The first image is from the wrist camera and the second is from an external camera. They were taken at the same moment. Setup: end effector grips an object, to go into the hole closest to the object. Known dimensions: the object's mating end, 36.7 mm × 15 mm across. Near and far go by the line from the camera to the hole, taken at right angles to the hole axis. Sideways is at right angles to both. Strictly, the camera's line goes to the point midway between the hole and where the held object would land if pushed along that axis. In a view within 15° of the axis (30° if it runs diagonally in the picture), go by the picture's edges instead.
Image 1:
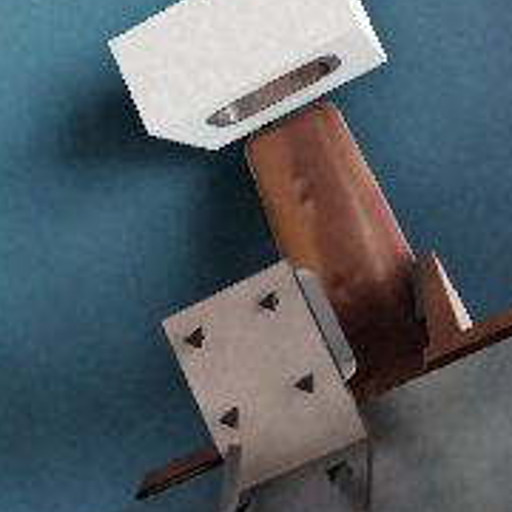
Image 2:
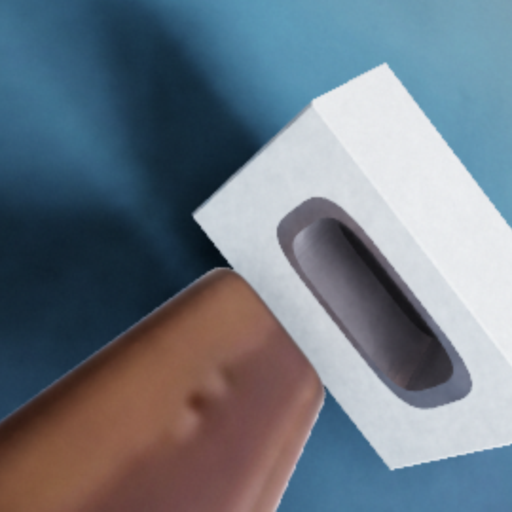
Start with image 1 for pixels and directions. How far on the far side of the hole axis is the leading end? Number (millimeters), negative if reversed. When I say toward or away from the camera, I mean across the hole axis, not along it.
25
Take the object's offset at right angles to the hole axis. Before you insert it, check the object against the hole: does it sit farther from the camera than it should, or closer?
Farther
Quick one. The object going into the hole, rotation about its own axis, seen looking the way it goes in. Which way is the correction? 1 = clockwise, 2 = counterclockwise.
2
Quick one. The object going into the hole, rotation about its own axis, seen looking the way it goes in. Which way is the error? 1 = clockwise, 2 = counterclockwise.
1
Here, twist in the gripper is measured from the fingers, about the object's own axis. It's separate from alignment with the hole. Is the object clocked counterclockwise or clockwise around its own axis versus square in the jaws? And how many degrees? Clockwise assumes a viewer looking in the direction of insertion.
clockwise, 2°
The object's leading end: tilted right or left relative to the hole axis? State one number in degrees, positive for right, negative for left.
2
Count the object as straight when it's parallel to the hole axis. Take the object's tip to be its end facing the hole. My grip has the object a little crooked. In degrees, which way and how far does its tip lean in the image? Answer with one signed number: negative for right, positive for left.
-2°
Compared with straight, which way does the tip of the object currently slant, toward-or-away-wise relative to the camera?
Away from the camera
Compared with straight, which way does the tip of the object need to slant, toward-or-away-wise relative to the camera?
Toward the camera
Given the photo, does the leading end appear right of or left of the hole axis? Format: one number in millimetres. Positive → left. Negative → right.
0
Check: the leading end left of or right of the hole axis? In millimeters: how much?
0 mm
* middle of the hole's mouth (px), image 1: [274, 92]
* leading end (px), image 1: [288, 122]
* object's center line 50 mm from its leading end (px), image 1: [341, 248]
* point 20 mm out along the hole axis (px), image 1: [300, 149]
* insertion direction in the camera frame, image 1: [-0.42, -0.91, 0.06]
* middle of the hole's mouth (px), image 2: [370, 307]
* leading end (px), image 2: [265, 333]
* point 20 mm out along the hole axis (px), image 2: [317, 377]
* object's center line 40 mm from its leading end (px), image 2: [147, 480]
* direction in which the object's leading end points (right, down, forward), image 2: [0.34, -0.32, 0.88]
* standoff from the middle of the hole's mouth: 3 mm
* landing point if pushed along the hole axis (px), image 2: [274, 324]
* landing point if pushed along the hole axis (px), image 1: [285, 114]
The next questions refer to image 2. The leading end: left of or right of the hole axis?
left
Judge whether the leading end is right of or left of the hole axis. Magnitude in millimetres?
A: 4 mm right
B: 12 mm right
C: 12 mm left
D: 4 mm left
C
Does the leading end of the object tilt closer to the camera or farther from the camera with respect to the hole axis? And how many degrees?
farther, 11°
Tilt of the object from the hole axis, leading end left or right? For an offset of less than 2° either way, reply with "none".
left
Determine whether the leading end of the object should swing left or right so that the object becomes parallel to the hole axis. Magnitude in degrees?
right, 4°
